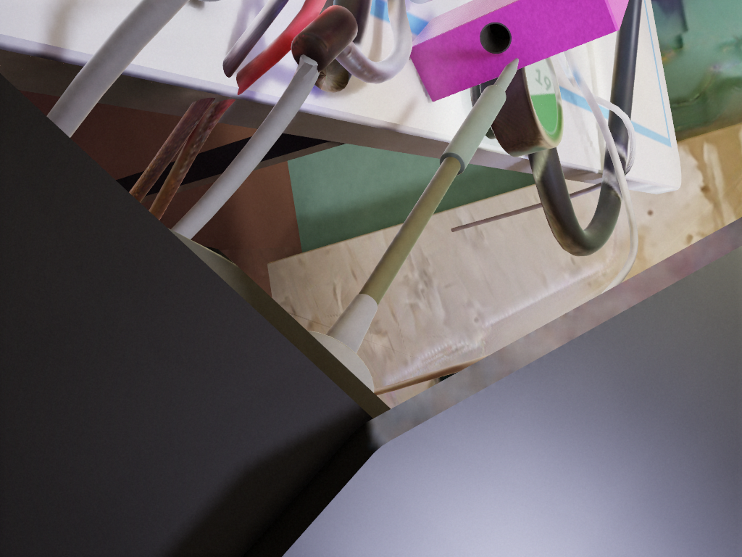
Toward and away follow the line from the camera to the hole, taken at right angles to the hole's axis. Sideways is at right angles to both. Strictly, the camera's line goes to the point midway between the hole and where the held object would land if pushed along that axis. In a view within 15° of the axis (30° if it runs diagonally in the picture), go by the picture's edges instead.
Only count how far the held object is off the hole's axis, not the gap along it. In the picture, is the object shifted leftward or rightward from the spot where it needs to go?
It's shifted rightward.

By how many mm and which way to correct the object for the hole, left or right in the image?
9.8 mm left

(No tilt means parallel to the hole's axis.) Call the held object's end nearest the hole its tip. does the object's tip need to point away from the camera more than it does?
yes

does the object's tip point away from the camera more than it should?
no

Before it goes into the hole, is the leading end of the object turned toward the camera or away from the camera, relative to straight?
toward
